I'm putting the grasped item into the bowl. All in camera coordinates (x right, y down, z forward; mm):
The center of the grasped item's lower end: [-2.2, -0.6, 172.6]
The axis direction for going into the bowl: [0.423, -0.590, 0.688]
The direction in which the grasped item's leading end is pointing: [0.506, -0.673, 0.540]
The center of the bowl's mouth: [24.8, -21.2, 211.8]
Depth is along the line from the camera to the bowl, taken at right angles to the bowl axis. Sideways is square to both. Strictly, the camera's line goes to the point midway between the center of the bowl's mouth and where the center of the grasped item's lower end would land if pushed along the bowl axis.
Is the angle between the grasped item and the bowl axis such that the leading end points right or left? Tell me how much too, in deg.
right, 1°

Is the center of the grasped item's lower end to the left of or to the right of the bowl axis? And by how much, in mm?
left, 9.8 mm

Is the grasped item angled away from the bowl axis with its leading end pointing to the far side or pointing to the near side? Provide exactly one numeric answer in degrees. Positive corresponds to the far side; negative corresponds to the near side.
-11

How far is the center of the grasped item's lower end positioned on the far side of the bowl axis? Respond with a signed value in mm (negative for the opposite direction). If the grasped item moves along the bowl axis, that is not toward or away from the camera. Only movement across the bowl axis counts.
-6.4
